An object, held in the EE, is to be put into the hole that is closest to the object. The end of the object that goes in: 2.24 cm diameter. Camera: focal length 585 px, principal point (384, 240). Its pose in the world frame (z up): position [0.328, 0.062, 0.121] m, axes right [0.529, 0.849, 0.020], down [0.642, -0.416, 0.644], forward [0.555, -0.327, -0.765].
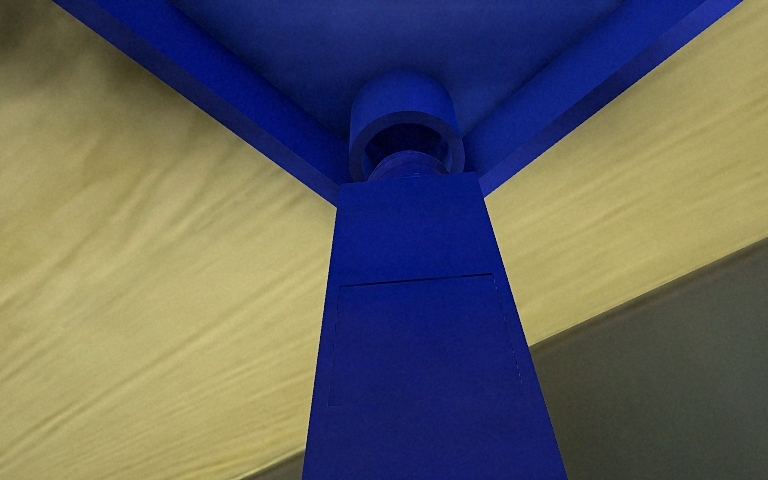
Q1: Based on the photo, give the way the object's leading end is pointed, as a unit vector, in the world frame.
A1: [0.11, -0.05, -0.99]
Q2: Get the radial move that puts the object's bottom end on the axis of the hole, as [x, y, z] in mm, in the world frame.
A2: [-2.0, 0.9, 0.0]
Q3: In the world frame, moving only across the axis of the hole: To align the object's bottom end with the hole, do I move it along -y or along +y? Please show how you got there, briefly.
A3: Move right ≈ 0.0 mm, along [0.44, 0.90, 0.00]
Move to the far side ≈ -2.2 mm, along [0.90, -0.44, 0.00]
y: 0.0 × 0.9 + -2.2 × -0.44 = 1.0 mm
=> +y
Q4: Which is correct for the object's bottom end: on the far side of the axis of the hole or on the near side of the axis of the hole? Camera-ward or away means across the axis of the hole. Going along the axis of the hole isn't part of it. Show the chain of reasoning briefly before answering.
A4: Leading end at (408, 184), hole at (406, 163)
Gap along the axis ≈ 7.0 mm
Pushed straight in, it lands at (407, 170)
Its miss has a component of 6.8 px to the far side
Scale that way ≈ 3.09 px/mm
Offset = 6.8 / 3.09 = 2.2 mm
=> far side
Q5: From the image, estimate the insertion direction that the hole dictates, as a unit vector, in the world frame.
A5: [0.00, 0.00, -1.00]
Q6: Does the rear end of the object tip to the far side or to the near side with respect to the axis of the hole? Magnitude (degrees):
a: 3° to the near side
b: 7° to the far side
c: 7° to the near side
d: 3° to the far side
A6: c
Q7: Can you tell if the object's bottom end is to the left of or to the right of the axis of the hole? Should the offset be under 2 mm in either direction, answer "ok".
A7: ok
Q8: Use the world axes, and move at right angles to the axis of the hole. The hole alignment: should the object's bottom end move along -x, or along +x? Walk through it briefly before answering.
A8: Move right ≈ 0.0 mm, along [0.44, 0.90, 0.00]
Move to the far side ≈ -2.2 mm, along [0.90, -0.44, 0.00]
x: 0.0 × 0.44 + -2.2 × 0.9 = -2.0 mm
=> -x
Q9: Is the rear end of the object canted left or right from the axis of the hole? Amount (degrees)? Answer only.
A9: 0°
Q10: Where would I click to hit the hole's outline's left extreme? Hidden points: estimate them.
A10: (361, 167)
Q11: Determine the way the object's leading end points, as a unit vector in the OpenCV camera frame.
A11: [0.00, -0.55, 0.84]
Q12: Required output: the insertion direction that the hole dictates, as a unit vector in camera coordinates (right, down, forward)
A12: [-0.02, -0.64, 0.76]
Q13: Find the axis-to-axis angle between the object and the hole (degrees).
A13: 7
